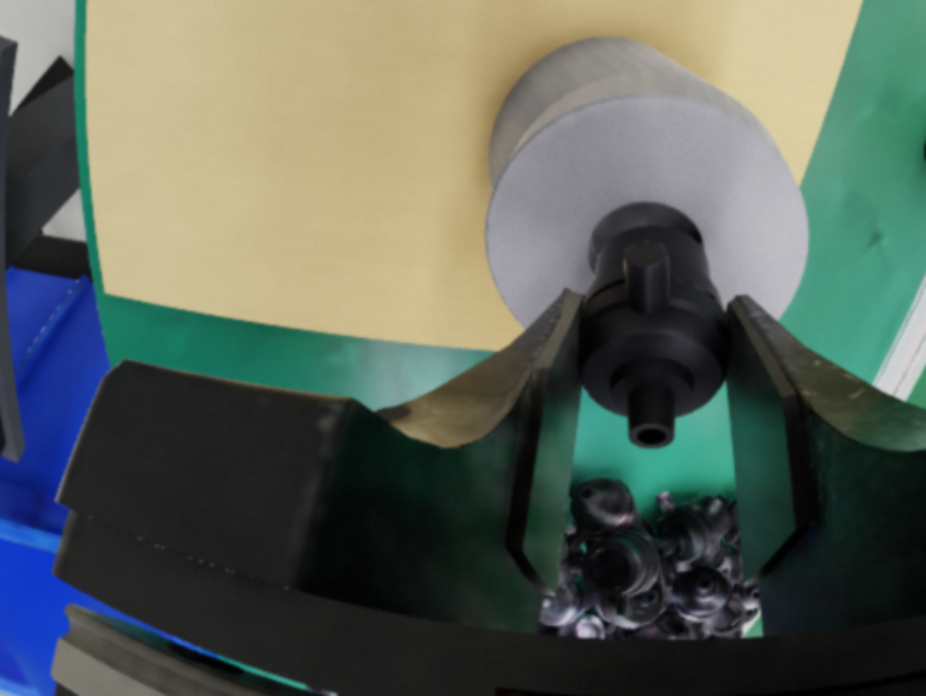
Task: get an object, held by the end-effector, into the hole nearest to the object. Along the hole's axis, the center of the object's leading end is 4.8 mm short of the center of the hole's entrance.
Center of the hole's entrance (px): (646, 254)
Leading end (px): (652, 270)
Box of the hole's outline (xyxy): [587, 201, 704, 303]
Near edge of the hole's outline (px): (647, 201)
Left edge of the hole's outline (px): (587, 253)
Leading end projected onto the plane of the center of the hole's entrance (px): (652, 260)

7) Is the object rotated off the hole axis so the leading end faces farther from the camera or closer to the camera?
Closer

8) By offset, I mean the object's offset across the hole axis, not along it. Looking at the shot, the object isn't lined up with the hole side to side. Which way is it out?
Right

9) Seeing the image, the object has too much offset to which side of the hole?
The right

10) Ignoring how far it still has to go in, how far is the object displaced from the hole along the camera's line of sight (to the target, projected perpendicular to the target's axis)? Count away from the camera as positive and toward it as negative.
+1.8 mm
